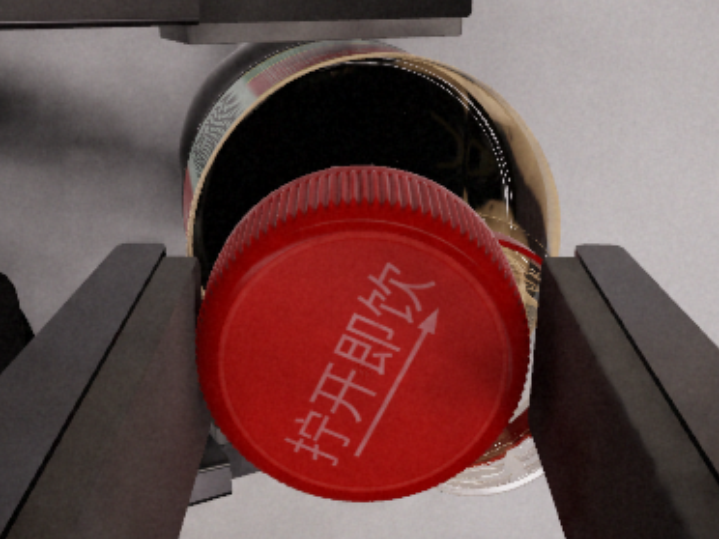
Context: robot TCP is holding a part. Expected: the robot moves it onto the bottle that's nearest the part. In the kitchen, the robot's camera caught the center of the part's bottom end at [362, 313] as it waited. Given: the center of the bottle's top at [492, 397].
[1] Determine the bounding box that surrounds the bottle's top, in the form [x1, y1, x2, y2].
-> [380, 288, 600, 497]
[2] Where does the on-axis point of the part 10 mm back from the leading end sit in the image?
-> [363, 357]
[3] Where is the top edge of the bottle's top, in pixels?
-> [497, 286]
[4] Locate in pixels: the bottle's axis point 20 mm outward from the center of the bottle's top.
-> [563, 488]
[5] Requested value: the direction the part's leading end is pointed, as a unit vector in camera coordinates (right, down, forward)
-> [-0.03, -0.43, 0.90]
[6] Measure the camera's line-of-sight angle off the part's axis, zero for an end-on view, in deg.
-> 23°
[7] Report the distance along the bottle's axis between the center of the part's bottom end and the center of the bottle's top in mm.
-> 3 mm
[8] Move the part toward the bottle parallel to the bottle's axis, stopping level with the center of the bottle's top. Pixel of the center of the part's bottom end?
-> [357, 304]
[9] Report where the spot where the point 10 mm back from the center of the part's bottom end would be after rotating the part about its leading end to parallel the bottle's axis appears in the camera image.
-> [384, 350]
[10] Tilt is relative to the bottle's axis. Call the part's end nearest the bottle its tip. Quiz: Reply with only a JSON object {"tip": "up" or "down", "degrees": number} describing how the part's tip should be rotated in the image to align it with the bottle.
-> {"tip": "down", "degrees": 3}
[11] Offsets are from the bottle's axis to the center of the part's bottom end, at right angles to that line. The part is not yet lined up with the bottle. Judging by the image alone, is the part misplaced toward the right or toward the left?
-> Toward the left
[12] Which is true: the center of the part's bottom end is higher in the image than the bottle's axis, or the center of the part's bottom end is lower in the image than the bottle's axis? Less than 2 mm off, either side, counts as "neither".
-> Higher
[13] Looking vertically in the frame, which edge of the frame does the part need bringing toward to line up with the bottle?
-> The bottom edge
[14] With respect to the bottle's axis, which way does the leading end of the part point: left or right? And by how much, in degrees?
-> Right, 11°
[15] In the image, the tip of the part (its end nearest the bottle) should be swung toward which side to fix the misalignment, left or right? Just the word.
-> left
